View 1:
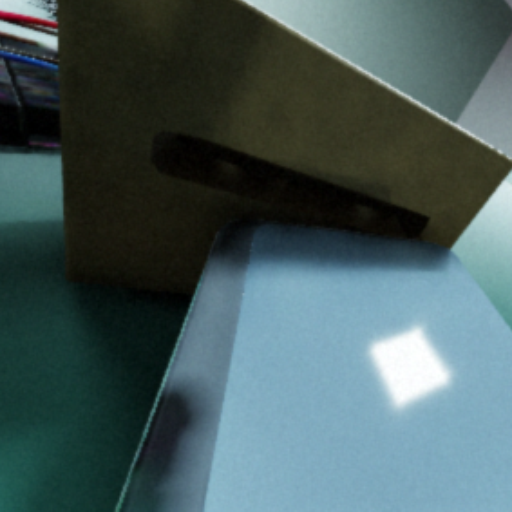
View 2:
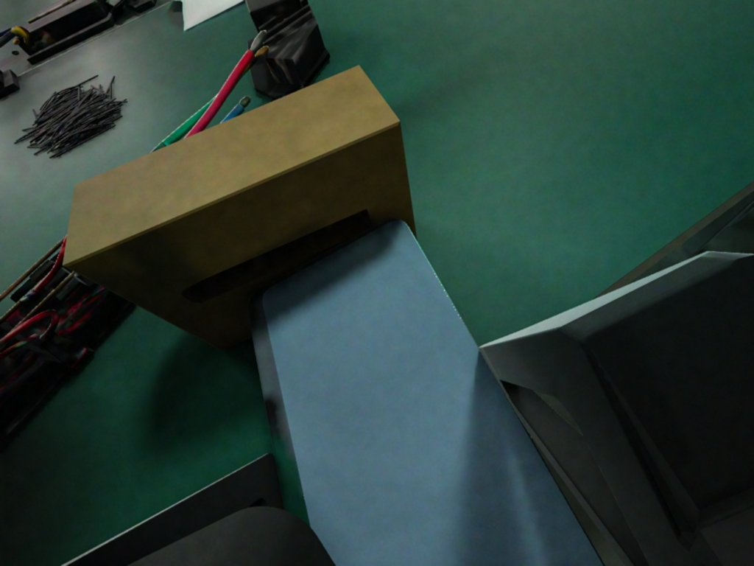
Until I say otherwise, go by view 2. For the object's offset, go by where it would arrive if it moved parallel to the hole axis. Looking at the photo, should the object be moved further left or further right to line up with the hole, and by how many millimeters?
Further left, 17 mm
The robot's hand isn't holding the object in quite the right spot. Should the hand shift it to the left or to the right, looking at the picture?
It should shift it to the left.
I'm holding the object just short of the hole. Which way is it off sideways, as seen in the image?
Right.
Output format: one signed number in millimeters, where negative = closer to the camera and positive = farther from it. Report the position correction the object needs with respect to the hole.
-8
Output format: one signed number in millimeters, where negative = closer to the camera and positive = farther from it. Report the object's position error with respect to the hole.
8
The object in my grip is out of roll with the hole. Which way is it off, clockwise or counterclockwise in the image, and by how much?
Counterclockwise, by 8°.
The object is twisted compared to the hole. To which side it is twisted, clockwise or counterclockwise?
Counterclockwise
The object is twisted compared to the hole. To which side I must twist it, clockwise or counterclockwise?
Clockwise
